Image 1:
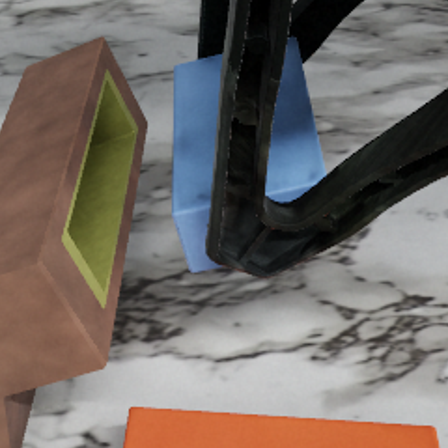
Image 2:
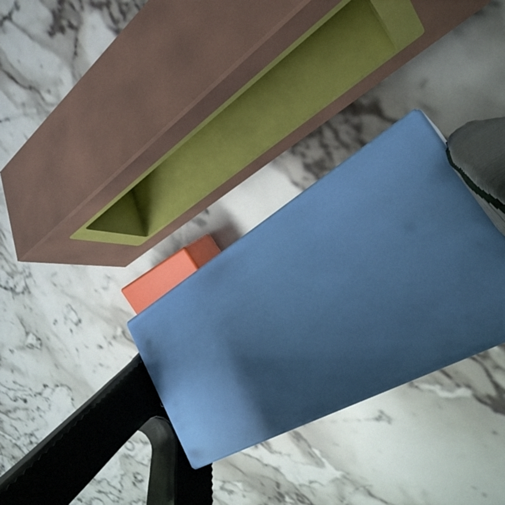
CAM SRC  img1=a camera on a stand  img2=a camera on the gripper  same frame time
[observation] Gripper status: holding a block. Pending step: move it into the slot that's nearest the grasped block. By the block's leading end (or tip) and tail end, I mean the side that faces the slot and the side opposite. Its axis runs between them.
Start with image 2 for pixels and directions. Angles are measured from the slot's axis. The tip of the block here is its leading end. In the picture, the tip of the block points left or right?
left

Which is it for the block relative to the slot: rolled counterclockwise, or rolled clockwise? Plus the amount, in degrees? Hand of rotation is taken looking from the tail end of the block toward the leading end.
Counterclockwise, 1°

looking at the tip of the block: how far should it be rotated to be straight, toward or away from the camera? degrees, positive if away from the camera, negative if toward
+7°

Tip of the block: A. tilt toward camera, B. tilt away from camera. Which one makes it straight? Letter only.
B

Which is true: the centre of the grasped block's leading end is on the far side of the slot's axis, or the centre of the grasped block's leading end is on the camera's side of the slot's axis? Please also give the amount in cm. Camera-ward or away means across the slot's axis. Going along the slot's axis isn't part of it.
Far side, 0.2 cm

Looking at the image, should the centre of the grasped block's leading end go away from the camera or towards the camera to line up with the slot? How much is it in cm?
Towards, 0.2 cm

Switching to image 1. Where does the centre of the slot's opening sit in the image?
(105, 175)

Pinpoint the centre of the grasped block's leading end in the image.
(180, 159)

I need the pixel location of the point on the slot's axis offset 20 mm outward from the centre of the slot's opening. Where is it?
(191, 145)

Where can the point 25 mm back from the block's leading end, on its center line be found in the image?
(299, 132)

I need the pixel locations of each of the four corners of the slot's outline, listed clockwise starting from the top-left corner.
(106, 79), (134, 133), (104, 293), (67, 231)

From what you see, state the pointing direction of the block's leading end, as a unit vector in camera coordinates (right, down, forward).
[-0.96, 0.20, 0.19]

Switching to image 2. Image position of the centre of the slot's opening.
(224, 147)

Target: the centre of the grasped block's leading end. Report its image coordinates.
(262, 235)

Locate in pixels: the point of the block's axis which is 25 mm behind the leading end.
(339, 374)

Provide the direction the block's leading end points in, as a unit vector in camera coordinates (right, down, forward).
[-0.47, -0.86, 0.20]

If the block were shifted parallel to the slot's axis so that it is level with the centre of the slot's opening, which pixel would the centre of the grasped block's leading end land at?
(228, 153)

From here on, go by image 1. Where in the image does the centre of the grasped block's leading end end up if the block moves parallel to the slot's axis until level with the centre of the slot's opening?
(109, 184)

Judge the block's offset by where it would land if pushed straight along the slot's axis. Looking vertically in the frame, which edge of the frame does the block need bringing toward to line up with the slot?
The top edge

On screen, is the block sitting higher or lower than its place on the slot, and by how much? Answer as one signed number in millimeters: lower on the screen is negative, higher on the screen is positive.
-2 mm
